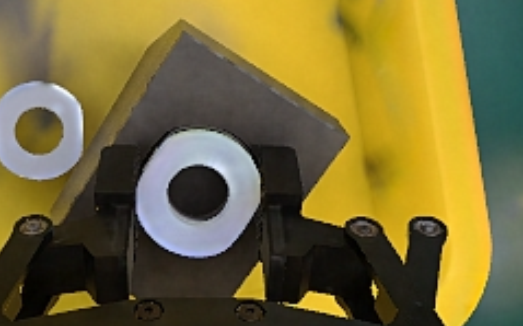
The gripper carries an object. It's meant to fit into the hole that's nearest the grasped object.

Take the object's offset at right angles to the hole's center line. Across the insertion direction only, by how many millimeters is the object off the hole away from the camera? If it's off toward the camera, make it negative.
-2.1 mm
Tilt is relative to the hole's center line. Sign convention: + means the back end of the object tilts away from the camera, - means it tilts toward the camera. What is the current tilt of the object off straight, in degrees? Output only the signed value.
-8
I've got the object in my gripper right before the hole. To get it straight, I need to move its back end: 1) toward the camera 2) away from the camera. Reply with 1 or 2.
2
